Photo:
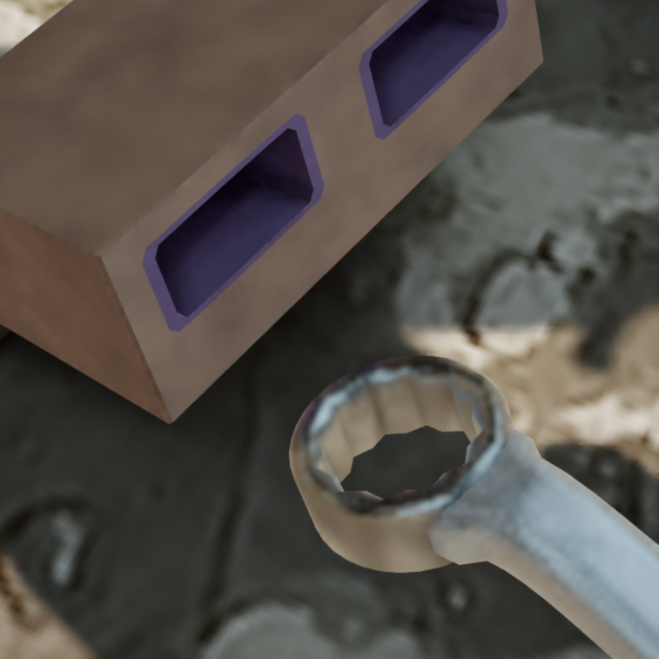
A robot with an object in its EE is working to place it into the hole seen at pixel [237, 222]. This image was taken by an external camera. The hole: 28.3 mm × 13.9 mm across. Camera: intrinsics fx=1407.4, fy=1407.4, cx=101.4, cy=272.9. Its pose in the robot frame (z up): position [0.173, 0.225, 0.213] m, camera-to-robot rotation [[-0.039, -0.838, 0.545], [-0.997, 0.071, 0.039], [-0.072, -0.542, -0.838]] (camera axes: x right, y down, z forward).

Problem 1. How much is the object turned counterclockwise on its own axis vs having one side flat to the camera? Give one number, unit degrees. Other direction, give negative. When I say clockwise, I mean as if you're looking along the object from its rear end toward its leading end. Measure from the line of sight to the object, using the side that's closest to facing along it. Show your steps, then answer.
Across its leading end, its midline runs from [293, 455] to [354, 391]
Square to the camera, that would run from [304, 466] to [344, 379]
So it's rolled about 30° clockwise
So: -30
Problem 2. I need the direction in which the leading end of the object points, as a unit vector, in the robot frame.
[0.65, 0.63, -0.43]
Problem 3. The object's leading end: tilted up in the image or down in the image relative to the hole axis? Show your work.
Leading end at [324, 422]
30 mm back along its center line: [531, 518]
If it were straight, that would be at [532, 533]
The difference has a component of 14.0 px up in the image
At about 9.24 px/mm, that's 14.0 / 9.24 = 1.5 mm
Its rear end leans asin(1.5 / 30) = 3° that way, so its leading end points down in the image
So: down
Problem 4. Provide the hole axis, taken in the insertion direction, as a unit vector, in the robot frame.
[0.68, 0.65, -0.35]
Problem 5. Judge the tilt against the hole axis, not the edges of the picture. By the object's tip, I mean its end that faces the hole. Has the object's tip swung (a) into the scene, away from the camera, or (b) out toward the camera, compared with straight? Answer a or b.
a
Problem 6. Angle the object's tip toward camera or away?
toward
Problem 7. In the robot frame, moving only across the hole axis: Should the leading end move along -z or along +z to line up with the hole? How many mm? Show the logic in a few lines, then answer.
Move down in the image ≈ -18.5 mm, along [-0.72, 0.50, -0.48]
Move farther from the camera ≈ 0.3 mm, along [0.13, -0.58, -0.80]
z: -18.5 × -0.48 + 0.3 × -0.8 = 8.6 mm
So: +z, 8.6 mm
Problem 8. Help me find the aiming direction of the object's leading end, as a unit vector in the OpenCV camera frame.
[-0.63, -0.26, 0.73]
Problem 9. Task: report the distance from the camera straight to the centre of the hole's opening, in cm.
19.3 cm
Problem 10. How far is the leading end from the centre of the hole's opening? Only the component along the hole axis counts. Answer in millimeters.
26.6 mm
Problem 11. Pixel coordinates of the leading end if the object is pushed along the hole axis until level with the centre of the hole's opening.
[177, 344]
